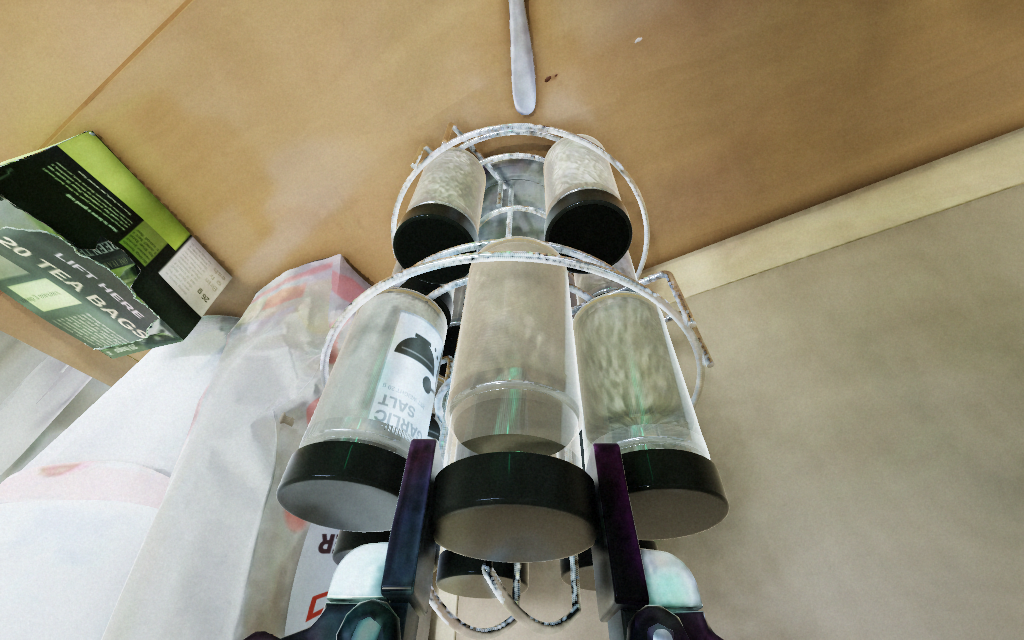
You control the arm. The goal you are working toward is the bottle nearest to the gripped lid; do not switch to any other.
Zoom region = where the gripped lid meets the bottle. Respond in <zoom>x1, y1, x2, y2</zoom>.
<zoom>400, 310, 660, 570</zoom>
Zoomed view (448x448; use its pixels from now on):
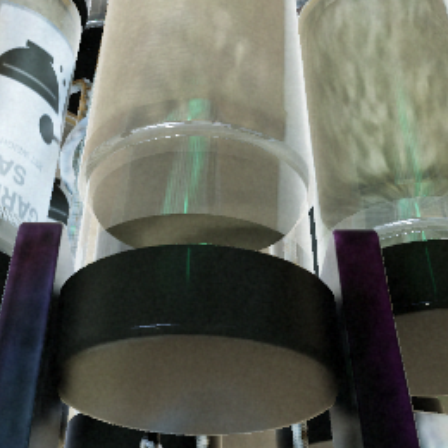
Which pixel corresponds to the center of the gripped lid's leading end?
(196, 310)
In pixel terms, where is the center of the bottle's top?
(195, 211)
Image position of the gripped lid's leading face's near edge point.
(198, 242)
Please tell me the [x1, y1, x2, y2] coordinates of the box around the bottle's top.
[92, 151, 299, 261]
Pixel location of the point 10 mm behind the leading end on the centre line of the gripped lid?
(195, 375)
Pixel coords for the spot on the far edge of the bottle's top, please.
(194, 262)
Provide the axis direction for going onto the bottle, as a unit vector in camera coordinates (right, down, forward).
[0.03, -0.70, 0.72]
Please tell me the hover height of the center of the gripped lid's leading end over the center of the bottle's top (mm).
16.8
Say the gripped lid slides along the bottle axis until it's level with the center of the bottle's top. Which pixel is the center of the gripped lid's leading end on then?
(199, 218)
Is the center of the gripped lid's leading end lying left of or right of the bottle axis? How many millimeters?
0.6 mm right
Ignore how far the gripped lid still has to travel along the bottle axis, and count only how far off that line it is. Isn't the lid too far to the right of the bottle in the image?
Yes
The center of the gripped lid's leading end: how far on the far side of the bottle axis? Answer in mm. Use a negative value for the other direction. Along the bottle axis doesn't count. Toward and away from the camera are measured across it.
2.2
